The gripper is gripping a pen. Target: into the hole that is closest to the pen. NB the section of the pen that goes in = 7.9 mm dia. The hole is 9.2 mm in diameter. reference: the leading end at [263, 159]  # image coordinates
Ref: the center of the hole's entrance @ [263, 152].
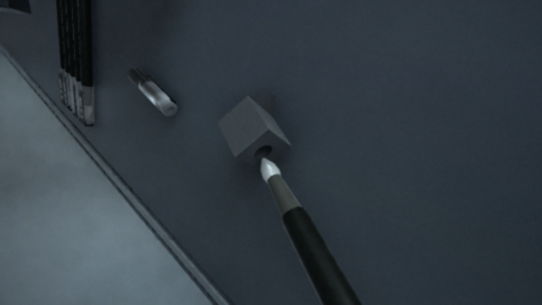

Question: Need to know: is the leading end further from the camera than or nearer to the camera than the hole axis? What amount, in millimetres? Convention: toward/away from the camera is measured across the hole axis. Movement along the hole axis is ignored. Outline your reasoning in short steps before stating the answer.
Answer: Leading end at [263, 159], hole at [263, 152]
Gap along the axis ≈ 2.0 mm
Pushed straight in, it lands at [261, 156]
Its miss has a component of 2.8 px further from the camera
Scale that way ≈ 1.14 px/mm
Offset = 2.8 / 1.14 = 2.5 mm
=> further, 2.5 mm

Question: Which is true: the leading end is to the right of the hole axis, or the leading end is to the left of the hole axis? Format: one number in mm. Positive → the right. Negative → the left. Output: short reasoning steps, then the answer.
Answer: Leading end at [263, 159], hole at [263, 152]
Gap along the axis ≈ 2.0 mm
Pushed straight in, it lands at [261, 156]
Its miss has a component of 3.5 px to the left
Scale that way ≈ 2.16 px/mm
Offset = 3.5 / 2.16 = 1.6 mm
=> -1.6

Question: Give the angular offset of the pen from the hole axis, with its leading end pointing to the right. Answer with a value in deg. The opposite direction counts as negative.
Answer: 1

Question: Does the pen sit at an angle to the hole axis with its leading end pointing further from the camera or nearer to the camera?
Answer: further
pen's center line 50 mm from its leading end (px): [316, 258]
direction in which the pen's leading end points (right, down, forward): [-0.38, -0.64, 0.67]
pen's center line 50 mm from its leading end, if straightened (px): [321, 262]
